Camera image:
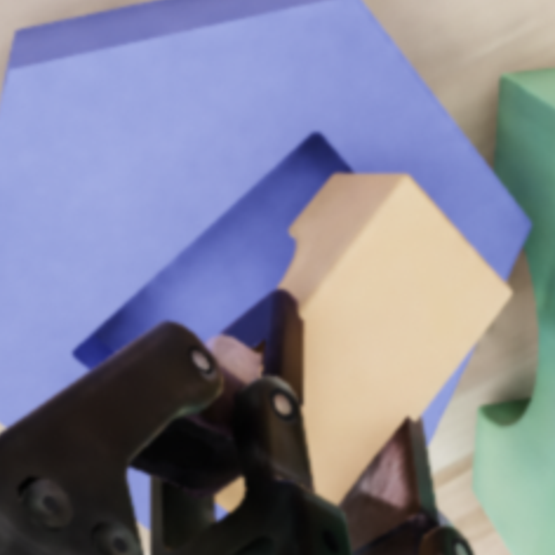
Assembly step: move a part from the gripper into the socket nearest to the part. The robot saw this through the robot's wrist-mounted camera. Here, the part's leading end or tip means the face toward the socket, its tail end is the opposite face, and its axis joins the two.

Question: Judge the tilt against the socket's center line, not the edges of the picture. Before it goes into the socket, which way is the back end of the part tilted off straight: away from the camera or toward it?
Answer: The back end is tilted 14° toward the camera.
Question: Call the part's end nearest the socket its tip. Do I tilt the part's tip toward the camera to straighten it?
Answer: Yes.
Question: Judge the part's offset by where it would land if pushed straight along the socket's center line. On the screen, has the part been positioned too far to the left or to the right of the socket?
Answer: It has been positioned too far to the right.
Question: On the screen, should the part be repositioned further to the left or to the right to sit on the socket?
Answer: It should be repositioned further to the left.
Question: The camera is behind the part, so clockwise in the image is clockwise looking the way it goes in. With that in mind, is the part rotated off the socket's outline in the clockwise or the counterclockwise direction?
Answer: It's rotated off in the counterclockwise direction.
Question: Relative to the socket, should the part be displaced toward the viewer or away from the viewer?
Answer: Toward the viewer
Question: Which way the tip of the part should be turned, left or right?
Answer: It should be turned to the right.
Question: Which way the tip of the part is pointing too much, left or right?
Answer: It points too much to the left.
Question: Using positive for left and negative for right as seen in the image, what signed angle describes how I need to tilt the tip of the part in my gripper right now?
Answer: -16°
